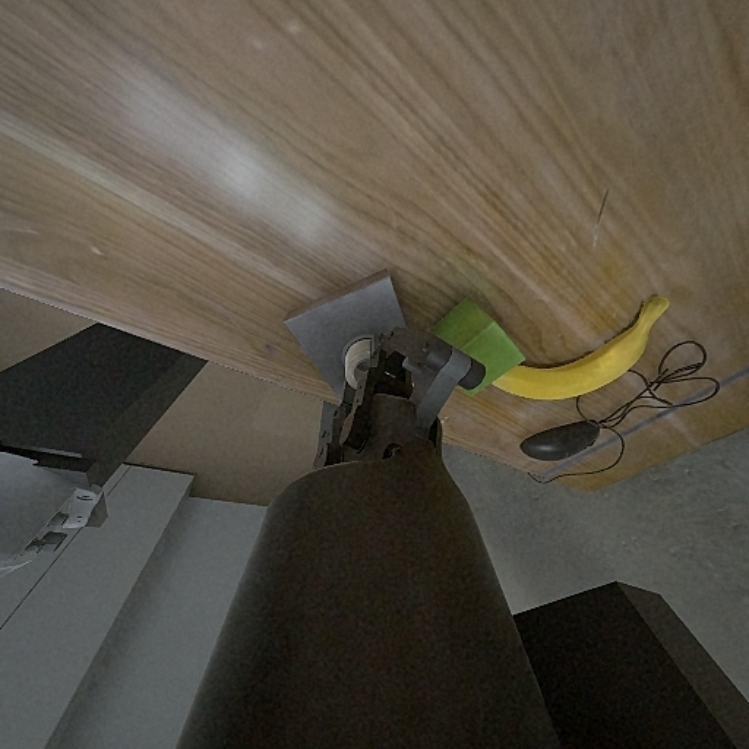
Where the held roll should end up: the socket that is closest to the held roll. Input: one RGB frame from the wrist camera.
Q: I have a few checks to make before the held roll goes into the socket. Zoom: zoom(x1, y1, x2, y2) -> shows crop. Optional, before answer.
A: zoom(280, 270, 430, 420)
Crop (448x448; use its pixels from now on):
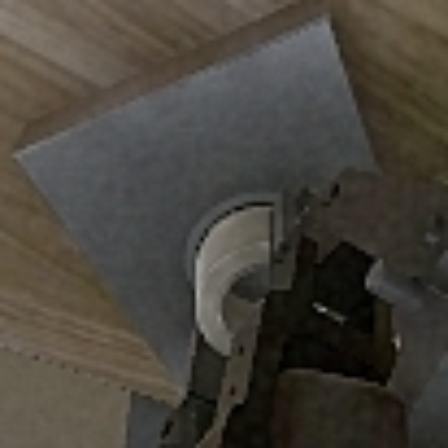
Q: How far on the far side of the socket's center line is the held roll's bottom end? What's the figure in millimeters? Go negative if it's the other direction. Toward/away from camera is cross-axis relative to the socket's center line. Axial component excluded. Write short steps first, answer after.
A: Leading end at (263, 266), socket at (263, 260)
Gap along the axis ≈ 5.6 mm
Pushed straight in, it lands at (262, 255)
Its miss has a component of 5.2 px towards the camera
Scale that way ≈ 2.71 px/mm
Offset = 5.2 / 2.71 = 1.9 mm
So: -1.9
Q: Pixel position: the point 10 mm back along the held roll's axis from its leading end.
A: (265, 284)
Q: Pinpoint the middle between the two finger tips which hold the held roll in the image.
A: (266, 288)
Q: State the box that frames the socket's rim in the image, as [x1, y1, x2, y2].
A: [196, 201, 328, 313]
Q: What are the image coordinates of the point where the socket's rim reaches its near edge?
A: (256, 202)
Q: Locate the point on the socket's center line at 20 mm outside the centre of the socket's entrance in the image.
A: (267, 301)
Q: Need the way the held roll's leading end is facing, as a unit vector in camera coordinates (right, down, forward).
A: [-0.09, -0.56, 0.82]
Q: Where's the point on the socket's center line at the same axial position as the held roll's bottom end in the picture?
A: (264, 271)
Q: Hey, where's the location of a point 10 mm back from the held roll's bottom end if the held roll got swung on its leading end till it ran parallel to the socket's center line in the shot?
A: (266, 286)
